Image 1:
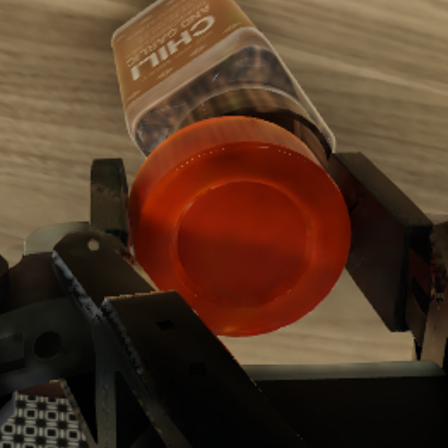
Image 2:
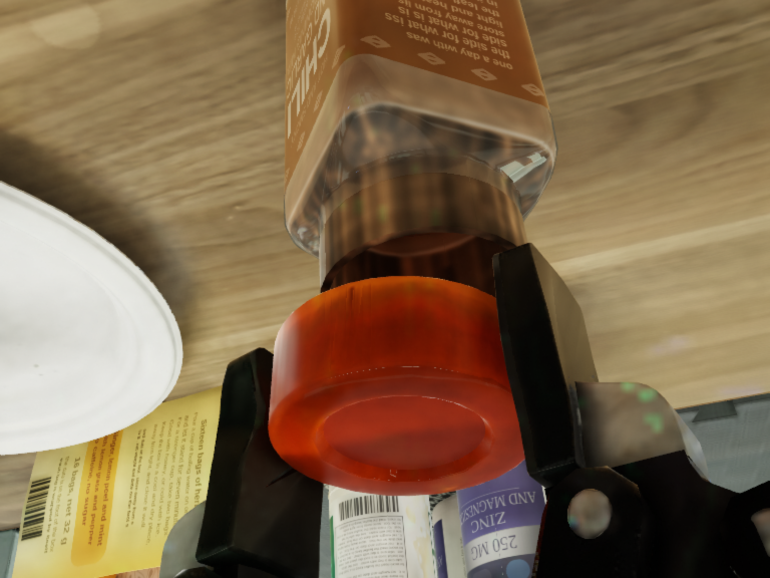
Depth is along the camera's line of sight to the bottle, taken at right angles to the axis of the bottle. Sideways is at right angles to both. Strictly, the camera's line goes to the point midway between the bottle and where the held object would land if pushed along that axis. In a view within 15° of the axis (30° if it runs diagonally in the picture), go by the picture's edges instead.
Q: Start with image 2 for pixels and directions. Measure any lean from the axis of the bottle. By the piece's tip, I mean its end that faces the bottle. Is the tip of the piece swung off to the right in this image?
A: Yes.
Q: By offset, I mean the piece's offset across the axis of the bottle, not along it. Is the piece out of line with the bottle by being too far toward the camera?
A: No
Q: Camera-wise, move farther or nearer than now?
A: Nearer
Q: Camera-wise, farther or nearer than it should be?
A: Farther
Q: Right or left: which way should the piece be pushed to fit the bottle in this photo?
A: It should be pushed to the right.
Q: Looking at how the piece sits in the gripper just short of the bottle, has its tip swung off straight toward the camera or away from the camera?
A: Its tip has swung 5° away from the camera.
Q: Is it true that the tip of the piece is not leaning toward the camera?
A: Yes
